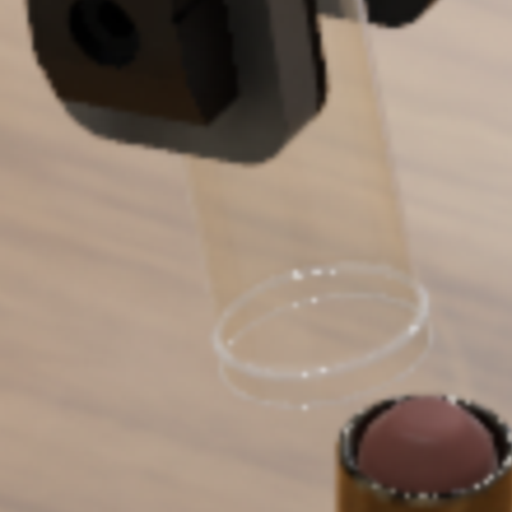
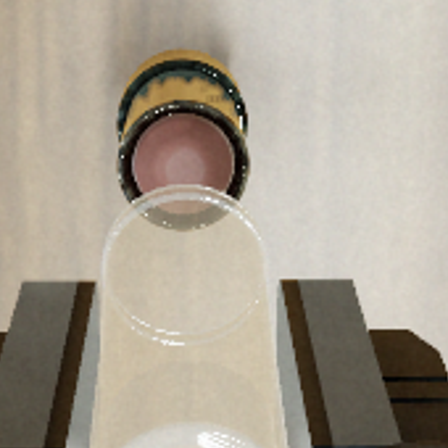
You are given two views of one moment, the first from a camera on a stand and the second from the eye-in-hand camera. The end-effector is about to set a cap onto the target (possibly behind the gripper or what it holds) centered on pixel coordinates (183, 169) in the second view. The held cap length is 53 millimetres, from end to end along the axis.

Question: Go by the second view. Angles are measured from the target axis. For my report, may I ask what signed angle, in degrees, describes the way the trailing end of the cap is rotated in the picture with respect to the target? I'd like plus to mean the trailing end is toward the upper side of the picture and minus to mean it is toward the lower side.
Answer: -12°
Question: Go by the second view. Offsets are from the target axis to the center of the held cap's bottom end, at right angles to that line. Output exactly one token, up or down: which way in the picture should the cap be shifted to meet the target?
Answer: up
